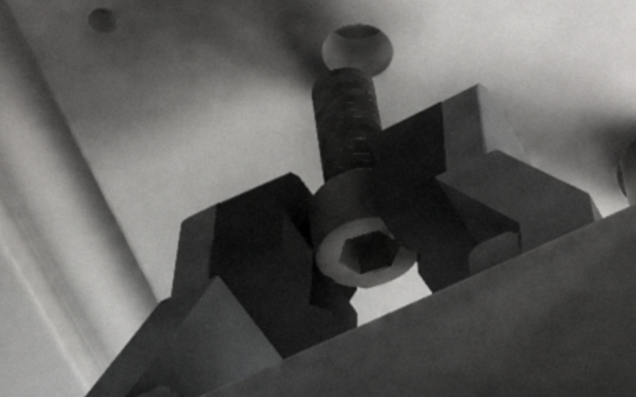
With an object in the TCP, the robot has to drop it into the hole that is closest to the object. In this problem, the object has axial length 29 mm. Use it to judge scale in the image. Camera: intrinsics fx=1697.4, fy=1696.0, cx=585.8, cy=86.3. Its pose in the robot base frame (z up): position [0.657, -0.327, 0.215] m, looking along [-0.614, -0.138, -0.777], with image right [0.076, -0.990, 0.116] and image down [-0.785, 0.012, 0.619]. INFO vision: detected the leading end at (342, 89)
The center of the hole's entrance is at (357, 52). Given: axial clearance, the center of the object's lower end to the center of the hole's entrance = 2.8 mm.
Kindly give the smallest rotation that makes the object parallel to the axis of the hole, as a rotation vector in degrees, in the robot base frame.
[-6, 5, 0]
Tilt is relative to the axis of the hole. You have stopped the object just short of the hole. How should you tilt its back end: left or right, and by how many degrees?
Left, 6°
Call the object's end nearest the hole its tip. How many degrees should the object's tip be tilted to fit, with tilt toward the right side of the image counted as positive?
6°
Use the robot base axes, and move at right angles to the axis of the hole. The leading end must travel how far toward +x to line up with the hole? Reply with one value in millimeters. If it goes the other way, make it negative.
+3.8
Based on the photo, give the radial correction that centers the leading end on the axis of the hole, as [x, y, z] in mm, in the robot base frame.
[3.8, -2.0, 0.0]
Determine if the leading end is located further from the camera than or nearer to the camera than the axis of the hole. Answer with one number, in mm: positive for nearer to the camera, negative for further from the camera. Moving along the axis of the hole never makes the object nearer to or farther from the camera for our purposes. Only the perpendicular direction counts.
-3.8
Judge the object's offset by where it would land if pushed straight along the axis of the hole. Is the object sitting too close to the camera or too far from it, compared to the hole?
Too far
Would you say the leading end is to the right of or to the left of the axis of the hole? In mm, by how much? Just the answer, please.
Left, 2.0 mm
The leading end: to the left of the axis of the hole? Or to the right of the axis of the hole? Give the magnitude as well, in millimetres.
Left, 2.0 mm
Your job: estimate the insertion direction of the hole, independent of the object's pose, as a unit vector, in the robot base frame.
[0.00, 0.00, -1.00]
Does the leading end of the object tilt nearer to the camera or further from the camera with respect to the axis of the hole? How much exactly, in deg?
Nearer, 5°
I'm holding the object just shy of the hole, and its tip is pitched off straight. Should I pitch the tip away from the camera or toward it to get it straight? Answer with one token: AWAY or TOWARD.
AWAY
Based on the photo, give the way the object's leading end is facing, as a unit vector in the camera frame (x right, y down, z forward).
[-0.21, -0.68, 0.70]
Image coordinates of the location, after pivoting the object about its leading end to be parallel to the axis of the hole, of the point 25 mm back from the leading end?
(343, 220)
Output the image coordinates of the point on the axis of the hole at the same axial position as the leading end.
(357, 66)
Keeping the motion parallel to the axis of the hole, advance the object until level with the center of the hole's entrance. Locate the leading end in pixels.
(342, 75)
